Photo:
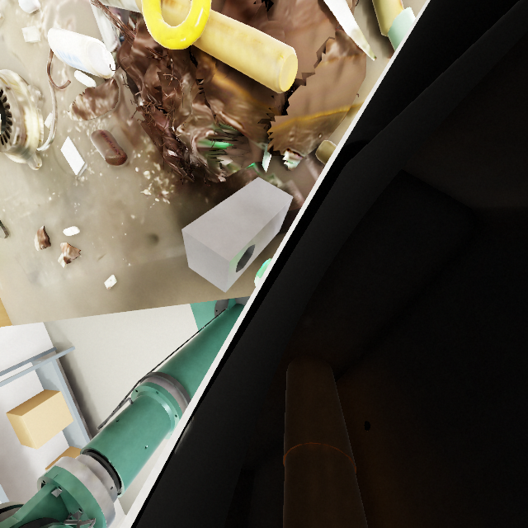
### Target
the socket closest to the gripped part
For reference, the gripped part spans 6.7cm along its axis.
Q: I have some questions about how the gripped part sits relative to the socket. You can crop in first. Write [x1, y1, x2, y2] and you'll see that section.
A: [200, 220, 300, 320]
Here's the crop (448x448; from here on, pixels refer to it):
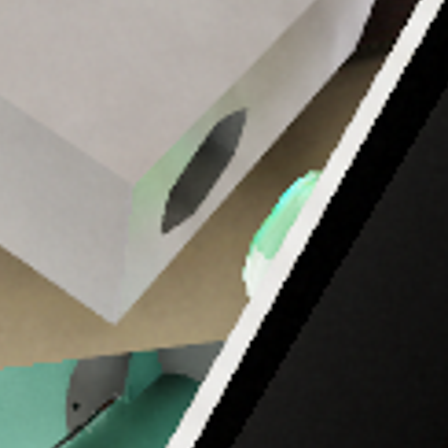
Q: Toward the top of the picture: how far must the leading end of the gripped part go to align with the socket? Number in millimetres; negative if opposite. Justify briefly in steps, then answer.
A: Leading end at [275, 220], socket at [205, 171]
Gap along the axis ≈ 14.2 mm
Pushed straight in, it lands at [204, 173]
Its miss has a component of 1.8 px toward the bottom of the picture
Scale that way ≈ 6.02 px/mm
Offset = 1.8 / 6.02 = 0.3 mm
Final answer: 0.3
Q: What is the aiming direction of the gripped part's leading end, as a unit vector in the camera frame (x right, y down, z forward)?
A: [-0.81, -0.54, 0.22]
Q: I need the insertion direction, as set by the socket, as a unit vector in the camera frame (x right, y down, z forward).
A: [-0.83, -0.54, 0.15]
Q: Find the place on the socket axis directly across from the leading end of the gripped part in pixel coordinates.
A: [275, 218]
